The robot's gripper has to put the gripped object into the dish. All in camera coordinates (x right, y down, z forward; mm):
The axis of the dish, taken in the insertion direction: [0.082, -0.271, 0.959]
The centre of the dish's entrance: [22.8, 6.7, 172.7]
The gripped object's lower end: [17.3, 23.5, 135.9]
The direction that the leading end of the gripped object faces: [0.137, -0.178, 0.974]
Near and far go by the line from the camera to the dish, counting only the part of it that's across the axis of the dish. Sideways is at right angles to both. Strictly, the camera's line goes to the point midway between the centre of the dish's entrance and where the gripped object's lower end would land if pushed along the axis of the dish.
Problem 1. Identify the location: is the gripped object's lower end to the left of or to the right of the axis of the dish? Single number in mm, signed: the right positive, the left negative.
-3.0
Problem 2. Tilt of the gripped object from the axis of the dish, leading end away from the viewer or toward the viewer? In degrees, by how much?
Away, 6 deg
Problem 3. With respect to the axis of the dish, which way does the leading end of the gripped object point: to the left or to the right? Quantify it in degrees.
Right, 2 deg
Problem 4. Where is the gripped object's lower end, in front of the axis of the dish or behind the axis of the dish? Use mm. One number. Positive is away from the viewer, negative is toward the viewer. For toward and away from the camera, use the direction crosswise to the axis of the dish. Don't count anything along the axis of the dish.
5.8
